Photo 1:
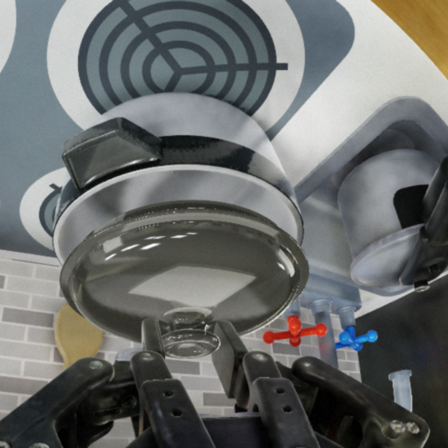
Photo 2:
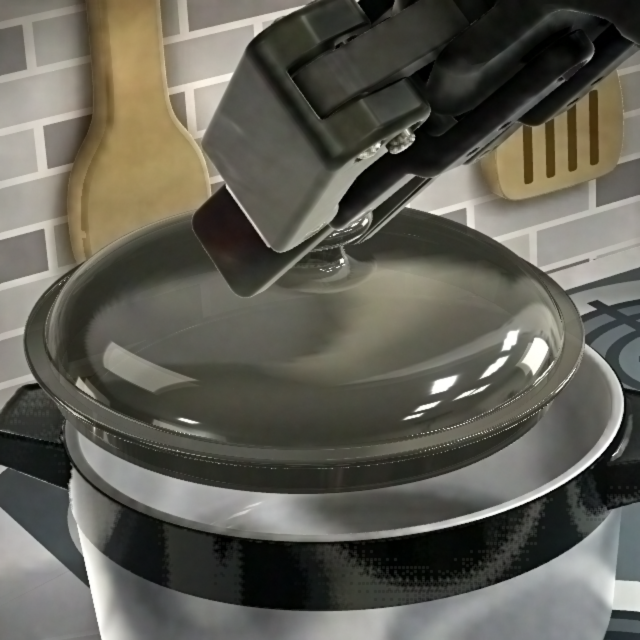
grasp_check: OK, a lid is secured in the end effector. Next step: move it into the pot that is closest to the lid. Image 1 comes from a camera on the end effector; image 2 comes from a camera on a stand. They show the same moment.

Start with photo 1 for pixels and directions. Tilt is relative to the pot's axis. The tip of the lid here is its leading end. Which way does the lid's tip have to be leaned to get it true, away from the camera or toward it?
Toward

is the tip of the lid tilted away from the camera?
yes
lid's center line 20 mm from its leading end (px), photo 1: (186, 312)
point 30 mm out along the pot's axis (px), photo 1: (182, 310)
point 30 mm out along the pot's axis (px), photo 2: (335, 278)
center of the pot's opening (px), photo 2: (343, 403)

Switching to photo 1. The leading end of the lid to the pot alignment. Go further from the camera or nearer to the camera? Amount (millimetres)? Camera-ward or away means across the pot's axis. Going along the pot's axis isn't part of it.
8.4 mm nearer

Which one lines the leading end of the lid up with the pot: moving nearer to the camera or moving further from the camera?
nearer

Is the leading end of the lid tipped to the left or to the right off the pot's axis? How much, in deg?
1° left
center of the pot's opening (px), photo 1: (179, 254)

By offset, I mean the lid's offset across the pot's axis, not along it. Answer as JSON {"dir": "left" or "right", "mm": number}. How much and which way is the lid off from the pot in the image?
{"dir": "right", "mm": 1.8}
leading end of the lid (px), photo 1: (184, 276)
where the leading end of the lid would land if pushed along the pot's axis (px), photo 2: (306, 400)
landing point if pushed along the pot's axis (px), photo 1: (183, 262)
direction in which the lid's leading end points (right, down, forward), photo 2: [0.00, 0.90, 0.45]
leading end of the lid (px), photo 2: (304, 367)
